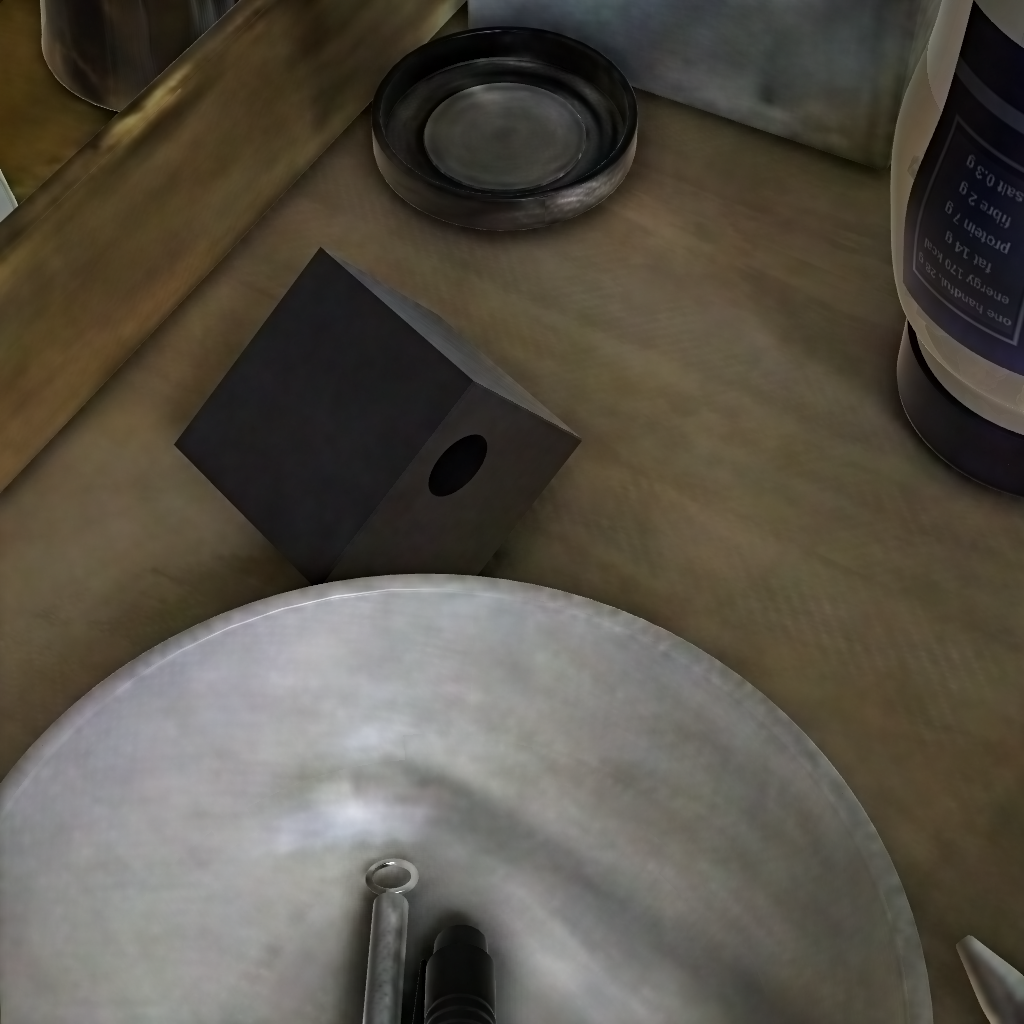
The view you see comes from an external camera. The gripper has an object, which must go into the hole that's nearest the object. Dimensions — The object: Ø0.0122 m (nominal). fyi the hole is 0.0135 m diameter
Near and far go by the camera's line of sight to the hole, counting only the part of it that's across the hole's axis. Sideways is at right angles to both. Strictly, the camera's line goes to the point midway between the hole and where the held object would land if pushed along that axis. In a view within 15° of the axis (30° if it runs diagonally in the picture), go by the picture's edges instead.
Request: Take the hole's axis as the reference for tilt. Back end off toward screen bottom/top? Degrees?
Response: Toward screen bottom, 10°
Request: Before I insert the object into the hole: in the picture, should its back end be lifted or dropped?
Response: Lifted
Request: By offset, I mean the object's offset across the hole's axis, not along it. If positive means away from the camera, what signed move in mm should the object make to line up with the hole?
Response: -2 mm
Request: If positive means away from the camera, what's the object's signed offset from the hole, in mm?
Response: +2 mm
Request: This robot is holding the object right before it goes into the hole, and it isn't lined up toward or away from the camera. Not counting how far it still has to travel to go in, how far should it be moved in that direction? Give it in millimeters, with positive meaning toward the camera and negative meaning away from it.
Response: +2 mm
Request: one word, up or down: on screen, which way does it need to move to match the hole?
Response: up
